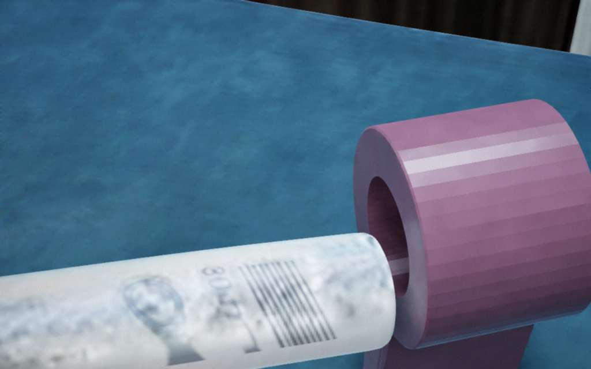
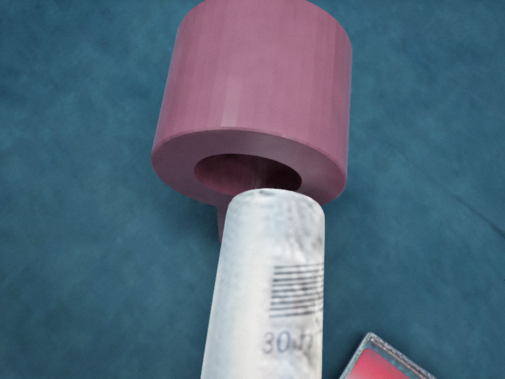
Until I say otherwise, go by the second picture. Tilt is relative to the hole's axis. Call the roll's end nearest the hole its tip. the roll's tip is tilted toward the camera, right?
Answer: no

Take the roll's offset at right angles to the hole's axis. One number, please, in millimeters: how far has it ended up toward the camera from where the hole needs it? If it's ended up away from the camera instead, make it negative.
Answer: -9.4 mm

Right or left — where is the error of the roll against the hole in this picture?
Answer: Right
